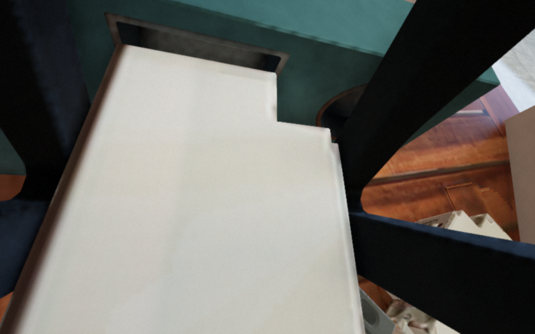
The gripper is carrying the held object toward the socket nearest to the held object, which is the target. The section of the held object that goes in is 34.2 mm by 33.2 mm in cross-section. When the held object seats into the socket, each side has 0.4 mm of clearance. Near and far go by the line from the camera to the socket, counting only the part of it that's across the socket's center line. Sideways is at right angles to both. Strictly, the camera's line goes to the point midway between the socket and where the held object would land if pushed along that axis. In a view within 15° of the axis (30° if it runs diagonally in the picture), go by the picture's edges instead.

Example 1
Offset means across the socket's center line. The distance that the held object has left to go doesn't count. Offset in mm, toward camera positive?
-2.5 mm

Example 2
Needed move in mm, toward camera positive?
2.5 mm
